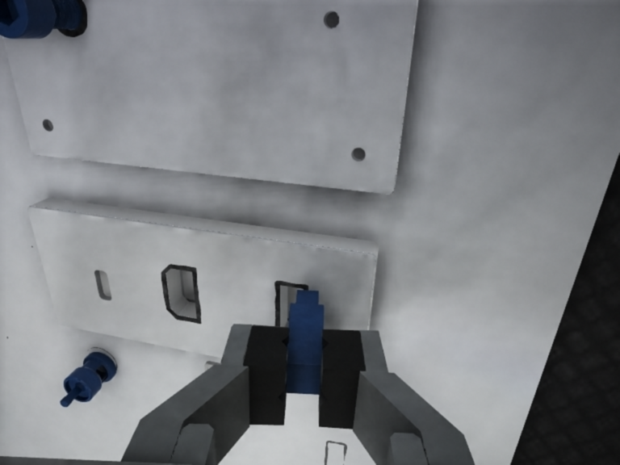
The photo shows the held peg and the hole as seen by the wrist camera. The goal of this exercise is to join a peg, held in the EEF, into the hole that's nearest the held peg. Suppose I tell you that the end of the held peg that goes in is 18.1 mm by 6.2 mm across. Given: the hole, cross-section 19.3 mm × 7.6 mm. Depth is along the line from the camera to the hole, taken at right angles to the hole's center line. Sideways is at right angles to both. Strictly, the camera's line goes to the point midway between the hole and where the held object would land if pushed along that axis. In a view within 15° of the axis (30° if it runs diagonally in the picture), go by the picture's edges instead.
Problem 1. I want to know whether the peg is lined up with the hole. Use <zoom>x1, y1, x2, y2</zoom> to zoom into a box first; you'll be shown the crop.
<zoom>210, 240, 400, 430</zoom>
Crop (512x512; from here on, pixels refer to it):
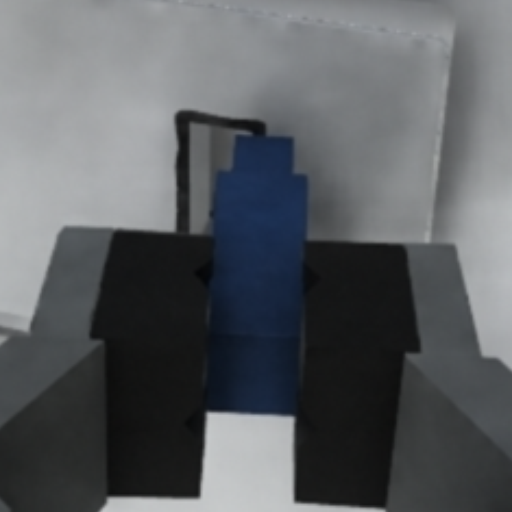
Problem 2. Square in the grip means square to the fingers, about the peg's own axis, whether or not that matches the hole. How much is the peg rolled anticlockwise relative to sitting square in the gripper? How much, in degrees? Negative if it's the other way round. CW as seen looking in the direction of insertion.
0
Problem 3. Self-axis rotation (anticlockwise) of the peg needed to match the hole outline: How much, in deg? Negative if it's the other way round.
0
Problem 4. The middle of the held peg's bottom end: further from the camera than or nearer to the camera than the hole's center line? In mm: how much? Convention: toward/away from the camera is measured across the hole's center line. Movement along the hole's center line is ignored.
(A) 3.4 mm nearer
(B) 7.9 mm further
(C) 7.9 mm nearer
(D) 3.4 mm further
A
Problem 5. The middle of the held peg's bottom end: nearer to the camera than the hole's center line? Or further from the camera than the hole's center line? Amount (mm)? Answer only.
Nearer, 3.4 mm
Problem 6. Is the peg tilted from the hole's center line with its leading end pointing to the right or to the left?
Left
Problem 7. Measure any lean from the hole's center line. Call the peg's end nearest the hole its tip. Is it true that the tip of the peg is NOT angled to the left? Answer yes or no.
no
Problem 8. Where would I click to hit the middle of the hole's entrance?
(219, 199)
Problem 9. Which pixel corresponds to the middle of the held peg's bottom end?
(261, 204)
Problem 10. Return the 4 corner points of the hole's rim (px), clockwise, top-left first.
(188, 121), (255, 132), (249, 272), (187, 260)
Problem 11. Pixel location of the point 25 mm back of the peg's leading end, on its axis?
(252, 372)
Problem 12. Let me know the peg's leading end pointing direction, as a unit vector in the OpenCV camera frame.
[0.02, -0.43, 0.90]
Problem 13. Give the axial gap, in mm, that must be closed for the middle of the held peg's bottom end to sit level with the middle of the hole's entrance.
2.2 mm
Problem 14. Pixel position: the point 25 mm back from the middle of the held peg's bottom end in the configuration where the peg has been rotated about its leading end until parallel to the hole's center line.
(193, 364)
